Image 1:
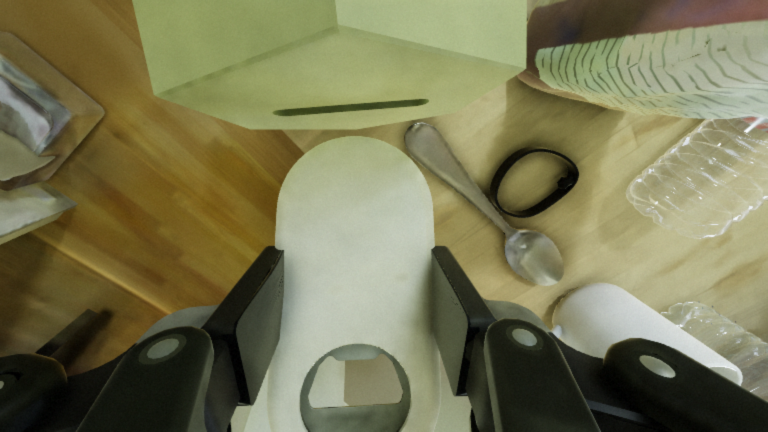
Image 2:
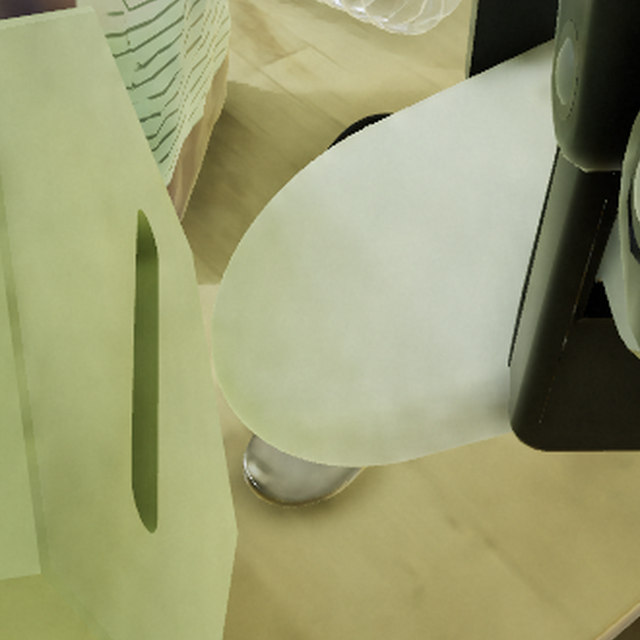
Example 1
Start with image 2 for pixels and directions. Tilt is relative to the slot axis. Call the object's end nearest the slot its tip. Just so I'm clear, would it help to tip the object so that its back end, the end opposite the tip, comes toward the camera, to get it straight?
No

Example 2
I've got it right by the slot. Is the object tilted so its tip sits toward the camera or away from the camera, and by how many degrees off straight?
Tip away from the camera, 19°

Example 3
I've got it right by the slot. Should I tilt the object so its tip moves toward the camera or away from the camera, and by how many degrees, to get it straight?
Tip toward the camera, 19°

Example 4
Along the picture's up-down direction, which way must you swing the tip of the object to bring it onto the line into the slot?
Upward

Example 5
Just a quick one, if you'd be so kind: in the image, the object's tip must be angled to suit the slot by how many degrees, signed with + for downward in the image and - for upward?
-9°

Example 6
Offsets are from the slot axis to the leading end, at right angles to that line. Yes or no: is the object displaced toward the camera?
No

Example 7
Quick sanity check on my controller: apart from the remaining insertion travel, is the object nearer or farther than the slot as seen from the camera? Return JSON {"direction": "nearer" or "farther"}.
{"direction": "farther"}
